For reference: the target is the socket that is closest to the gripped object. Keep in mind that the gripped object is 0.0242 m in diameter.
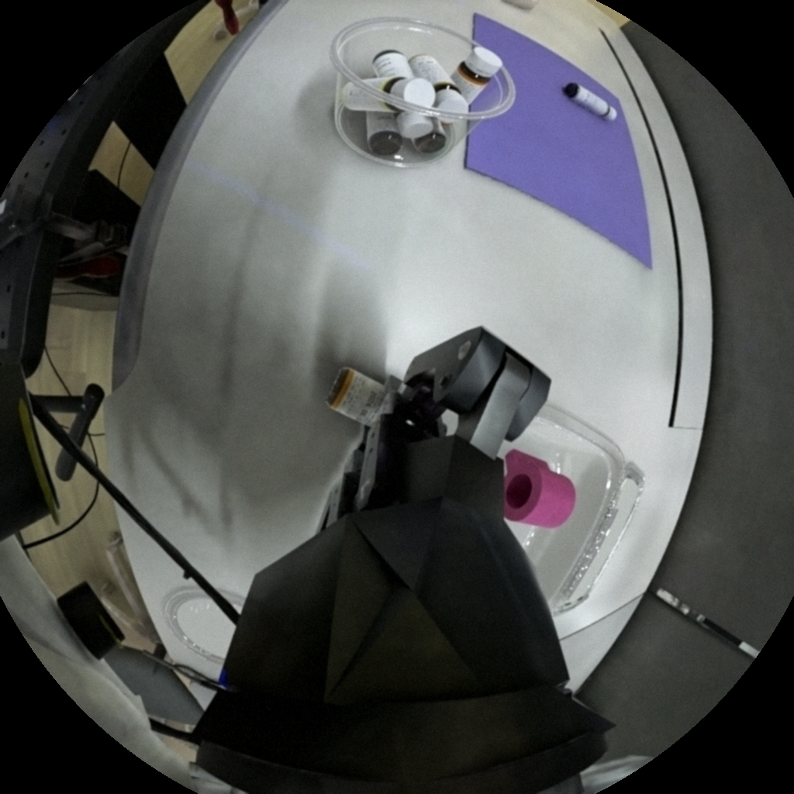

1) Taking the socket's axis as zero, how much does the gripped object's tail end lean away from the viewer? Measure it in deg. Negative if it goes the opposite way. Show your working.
If it were straight, the gripped object would be seen about 64° from end-on
It's seen about 64° from end-on
Its tail end leans 64 - 64 = 0°
So: 0
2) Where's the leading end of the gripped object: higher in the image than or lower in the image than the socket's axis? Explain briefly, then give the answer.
Leading end at (438, 436), socket at (518, 491)
Gap along the axis ≈ 69.4 mm
Pushed straight in, it lands at (518, 466)
Its miss has a component of 23.2 px toward the top of the picture
Scale that way ≈ 1.43 px/mm
Offset = 23.2 / 1.43 = 16.2 mm
So: Higher
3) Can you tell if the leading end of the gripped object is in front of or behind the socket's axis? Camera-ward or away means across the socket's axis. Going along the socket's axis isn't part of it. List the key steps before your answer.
Leading end at (438, 436), socket at (518, 491)
Gap along the axis ≈ 69.4 mm
Pushed straight in, it lands at (518, 466)
Its miss has a component of 8.1 px away from the viewer
Scale that way ≈ 0.93 px/mm
Offset = 8.1 / 0.93 = 8.7 mm
So: Behind
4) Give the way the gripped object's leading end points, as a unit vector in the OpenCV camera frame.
[0.85, 0.44, 0.27]
